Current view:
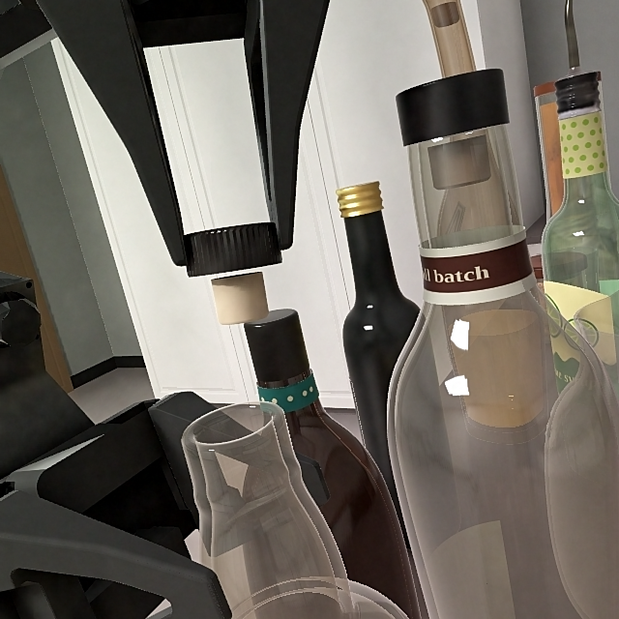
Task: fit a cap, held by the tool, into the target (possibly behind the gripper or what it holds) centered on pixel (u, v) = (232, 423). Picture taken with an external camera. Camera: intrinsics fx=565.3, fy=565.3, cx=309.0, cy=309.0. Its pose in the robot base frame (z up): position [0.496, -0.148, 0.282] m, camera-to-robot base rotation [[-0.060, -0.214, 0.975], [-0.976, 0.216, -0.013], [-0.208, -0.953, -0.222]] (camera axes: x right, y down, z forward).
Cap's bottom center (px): [244, 320]
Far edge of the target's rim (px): [230, 409]
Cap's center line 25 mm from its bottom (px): [230, 236]

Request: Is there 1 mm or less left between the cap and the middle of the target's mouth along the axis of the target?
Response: No
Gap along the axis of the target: 26 mm
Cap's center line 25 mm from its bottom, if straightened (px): [223, 238]
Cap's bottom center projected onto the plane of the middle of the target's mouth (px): [263, 399]

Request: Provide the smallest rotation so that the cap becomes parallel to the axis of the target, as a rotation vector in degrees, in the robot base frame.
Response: [-4, -6, 0]

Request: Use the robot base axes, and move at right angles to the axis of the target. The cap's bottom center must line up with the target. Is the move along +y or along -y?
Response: +y

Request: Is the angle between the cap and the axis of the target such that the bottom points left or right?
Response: Left

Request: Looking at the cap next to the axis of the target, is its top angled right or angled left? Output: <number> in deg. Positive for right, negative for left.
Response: 4.6

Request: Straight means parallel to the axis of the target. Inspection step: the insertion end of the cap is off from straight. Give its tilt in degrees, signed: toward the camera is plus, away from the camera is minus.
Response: 5.8°

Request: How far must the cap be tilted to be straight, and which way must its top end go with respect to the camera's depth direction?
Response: 5.8 degrees, top end toward the camera

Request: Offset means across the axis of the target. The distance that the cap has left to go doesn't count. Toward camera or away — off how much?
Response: 12 mm away from the camera.
